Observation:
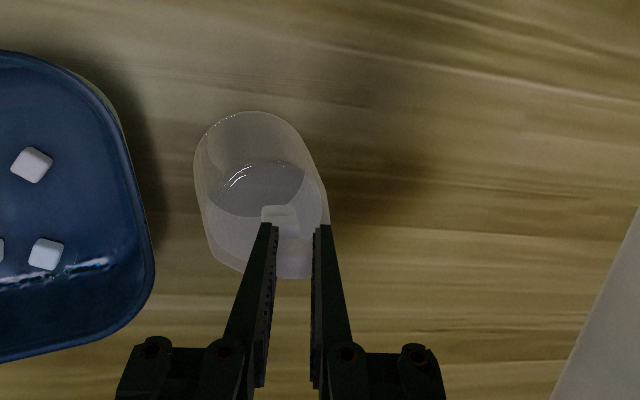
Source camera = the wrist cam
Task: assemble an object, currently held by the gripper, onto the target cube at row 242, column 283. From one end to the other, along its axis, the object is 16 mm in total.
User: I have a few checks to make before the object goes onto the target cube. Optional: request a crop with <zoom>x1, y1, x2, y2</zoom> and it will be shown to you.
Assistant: <zoom>240, 200, 340, 300</zoom>
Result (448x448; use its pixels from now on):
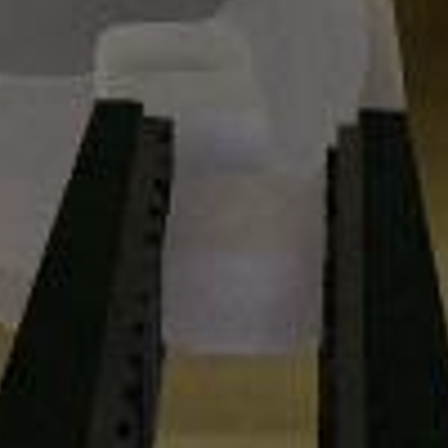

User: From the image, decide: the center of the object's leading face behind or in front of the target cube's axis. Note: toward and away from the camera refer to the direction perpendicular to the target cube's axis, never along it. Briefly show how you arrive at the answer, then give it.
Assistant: Leading end at (248, 219), target cube at (194, 189)
Gap along the axis ≈ 3.4 mm
Pushed straight on, it lands at (242, 204)
Its miss has a component of 30.9 px away from the viewer
Scale that way ≈ 8.53 px/mm
Offset = 30.9 / 8.53 = 3.6 mm
Final answer: behind

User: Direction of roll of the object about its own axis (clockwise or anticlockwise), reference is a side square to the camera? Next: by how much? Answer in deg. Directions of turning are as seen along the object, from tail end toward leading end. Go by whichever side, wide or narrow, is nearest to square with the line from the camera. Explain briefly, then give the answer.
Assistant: Across its leading end, its midline runs from (171, 217) to (325, 222)
Square to the camera, that would run from (171, 214) to (324, 225)
So it's rolled about 2° anticlockwise
Final answer: anticlockwise, 2 deg

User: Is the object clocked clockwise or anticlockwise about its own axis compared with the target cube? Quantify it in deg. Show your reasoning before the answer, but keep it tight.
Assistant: Across its leading end, its midline runs from (171, 217) to (325, 222)
Matched to the target cube, that would run from (171, 216) to (325, 223)
So it's rolled about 0°
Final answer: 0 deg
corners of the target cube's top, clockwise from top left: (121, 126), (268, 117), (264, 249), (120, 259)
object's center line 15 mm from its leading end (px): (242, 301)
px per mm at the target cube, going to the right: 9.9
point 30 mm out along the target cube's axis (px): (247, 345)
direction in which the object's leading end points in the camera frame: [-0.01, -0.41, 0.91]
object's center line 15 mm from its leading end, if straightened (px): (276, 295)
